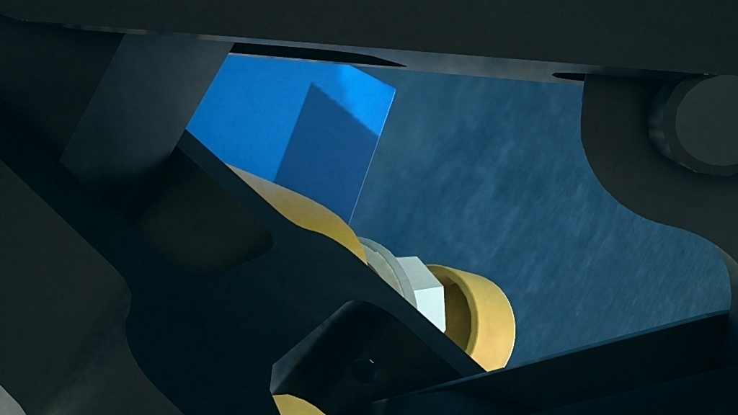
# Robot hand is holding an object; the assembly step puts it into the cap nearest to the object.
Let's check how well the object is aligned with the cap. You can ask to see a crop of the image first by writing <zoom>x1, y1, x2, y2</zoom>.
<zoom>310, 205, 520, 415</zoom>
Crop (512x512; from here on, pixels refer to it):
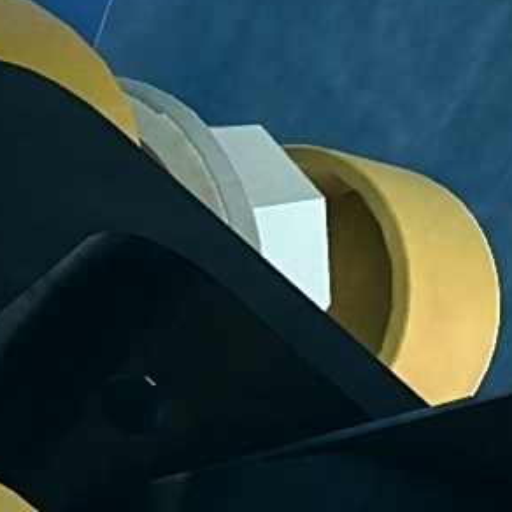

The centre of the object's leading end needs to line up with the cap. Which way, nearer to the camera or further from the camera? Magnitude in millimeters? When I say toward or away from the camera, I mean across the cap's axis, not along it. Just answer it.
further, 2.4 mm

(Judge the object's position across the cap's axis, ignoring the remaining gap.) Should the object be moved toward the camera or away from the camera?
away from the camera

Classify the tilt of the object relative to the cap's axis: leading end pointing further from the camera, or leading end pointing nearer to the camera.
further

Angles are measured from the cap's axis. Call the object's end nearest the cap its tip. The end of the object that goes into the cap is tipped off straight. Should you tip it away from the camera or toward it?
toward

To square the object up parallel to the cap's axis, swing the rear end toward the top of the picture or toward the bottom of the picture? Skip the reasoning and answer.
up

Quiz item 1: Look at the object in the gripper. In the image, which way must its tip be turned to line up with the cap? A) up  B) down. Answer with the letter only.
B

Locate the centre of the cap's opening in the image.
(282, 291)

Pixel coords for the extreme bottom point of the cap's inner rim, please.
(263, 423)

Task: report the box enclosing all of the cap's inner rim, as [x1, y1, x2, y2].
[183, 162, 392, 424]

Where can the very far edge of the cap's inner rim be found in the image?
(184, 274)

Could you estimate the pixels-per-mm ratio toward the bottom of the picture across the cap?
10.1

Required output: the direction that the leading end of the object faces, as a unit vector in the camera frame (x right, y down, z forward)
[0.63, 0.01, 0.77]

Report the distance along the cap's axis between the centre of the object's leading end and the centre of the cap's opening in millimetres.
13.1 mm

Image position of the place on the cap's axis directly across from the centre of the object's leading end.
(201, 279)

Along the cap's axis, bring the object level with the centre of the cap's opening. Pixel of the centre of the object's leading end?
(306, 262)
